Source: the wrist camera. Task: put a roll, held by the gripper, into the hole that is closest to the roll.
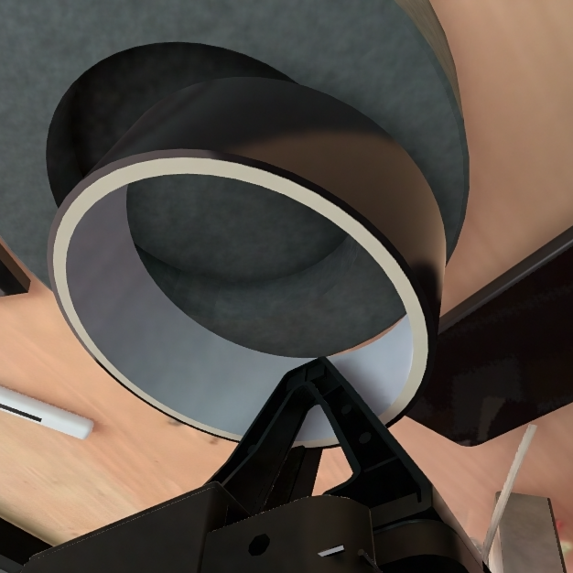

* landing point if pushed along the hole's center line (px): (277, 217)
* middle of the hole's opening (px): (207, 210)
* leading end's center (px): (270, 252)
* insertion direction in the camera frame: [0.13, -0.76, 0.64]

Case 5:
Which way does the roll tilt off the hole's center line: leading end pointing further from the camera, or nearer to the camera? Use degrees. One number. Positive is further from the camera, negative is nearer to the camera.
1

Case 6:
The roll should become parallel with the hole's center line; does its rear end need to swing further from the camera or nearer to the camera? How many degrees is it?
further, 1°
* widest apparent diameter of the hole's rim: 334 px
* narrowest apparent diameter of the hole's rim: 261 px
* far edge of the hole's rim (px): (184, 312)
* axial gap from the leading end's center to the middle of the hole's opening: 14.3 mm
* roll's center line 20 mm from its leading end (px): (246, 304)
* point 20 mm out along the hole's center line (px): (189, 259)
